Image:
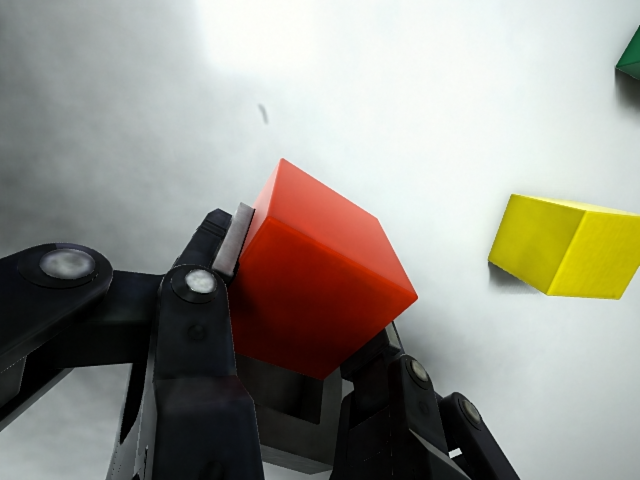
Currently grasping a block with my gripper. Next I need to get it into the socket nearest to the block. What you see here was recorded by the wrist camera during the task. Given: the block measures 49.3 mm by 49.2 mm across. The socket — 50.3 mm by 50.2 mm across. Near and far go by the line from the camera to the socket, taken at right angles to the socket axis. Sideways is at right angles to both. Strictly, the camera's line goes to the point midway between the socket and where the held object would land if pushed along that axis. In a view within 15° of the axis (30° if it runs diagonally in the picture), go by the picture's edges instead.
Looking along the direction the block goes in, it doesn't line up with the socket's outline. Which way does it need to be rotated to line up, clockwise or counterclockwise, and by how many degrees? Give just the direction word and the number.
clockwise 5
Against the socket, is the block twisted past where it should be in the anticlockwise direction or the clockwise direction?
anticlockwise
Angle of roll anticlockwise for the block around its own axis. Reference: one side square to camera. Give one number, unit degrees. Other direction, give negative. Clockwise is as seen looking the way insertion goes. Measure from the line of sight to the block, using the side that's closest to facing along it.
23
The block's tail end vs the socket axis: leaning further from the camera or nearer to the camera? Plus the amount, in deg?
10° further
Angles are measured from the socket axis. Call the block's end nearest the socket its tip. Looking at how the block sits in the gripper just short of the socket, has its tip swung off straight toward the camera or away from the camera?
Its tip has swung 10° toward the camera.
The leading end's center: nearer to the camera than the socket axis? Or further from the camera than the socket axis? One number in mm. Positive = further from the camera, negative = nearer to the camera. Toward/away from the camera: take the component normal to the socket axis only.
3
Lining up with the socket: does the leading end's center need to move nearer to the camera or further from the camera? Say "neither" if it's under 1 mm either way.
Nearer
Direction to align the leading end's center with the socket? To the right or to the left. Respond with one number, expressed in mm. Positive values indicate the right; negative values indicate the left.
10
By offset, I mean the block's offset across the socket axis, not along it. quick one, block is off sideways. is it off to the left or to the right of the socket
to the left
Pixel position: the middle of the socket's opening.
[275, 337]
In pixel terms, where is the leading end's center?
[269, 307]
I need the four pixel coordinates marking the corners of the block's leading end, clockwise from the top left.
[227, 247], [316, 288], [323, 382], [188, 339]
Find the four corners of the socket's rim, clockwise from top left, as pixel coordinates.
[240, 267], [330, 311], [319, 425], [185, 379]
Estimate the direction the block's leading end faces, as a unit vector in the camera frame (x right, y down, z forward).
[-0.56, 0.71, 0.42]
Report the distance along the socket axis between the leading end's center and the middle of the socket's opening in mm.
7 mm
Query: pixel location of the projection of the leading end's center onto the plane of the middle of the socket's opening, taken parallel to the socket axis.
[262, 315]
